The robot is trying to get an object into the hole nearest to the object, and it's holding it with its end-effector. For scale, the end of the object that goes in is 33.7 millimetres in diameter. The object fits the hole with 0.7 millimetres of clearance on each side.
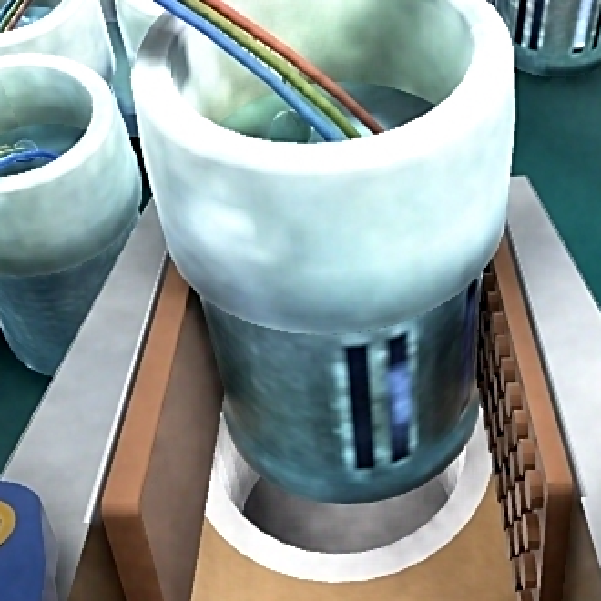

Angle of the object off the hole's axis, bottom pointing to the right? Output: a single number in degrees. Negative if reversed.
+1.3
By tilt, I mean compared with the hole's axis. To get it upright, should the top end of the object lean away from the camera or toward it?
toward
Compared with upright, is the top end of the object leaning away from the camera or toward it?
away
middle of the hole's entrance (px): (340, 439)
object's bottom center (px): (352, 397)
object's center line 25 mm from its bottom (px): (340, 261)
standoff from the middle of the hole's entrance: 0.98 cm
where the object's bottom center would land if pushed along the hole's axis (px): (354, 436)
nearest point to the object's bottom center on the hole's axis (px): (338, 400)
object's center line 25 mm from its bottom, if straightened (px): (345, 272)
